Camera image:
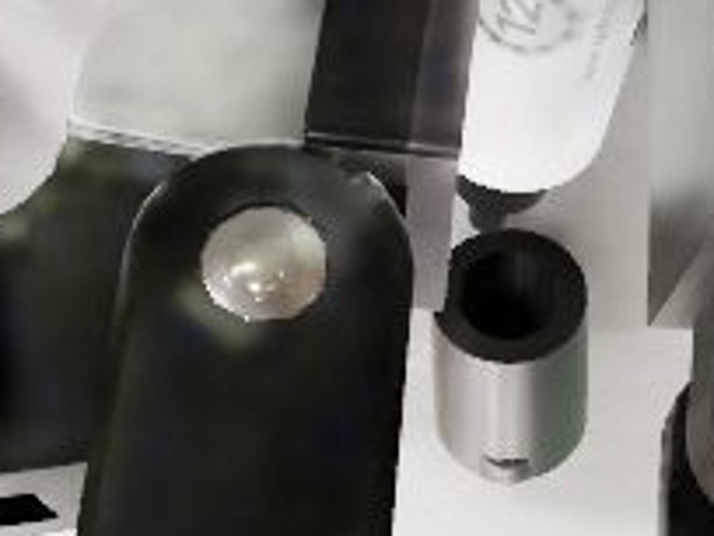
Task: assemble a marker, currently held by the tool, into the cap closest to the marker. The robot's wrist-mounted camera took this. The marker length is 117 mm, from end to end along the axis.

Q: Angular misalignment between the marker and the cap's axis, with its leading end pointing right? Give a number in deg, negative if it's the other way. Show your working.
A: Leading end at (485, 225)
30 mm back along its center line: (529, 50)
If it were straight, that would be at (478, 31)
The difference has a component of 50.3 px right
At about 12.53 px/mm, that's 50.3 / 12.53 = 4.0 mm
Its tail end leans asin(4.0 / 30) = 8° that way, so its leading end points left
So: -8
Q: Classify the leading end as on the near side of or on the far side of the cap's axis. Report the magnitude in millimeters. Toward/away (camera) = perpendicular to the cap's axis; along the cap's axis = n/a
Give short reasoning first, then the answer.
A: Leading end at (485, 225), cap at (508, 294)
Gap along the axis ≈ 10.3 mm
Pushed straight in, it lands at (487, 275)
Its miss has a component of 19.7 px to the far side
Scale that way ≈ 8.37 px/mm
Offset = 19.7 / 8.37 = 2.4 mm
So: Far side, 2.4 mm
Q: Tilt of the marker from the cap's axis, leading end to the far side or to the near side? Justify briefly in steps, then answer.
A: Leading end at (485, 225)
30 mm back along its center line: (529, 50)
If it were straight, that would be at (478, 31)
The difference has a component of 17.5 px to the near side
At about 9.69 px/mm, that's 17.5 / 9.69 = 1.8 mm
Its tail end leans asin(1.8 / 30) = 3° that way, so its leading end points to the far side
So: Far side
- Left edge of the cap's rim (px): (456, 296)
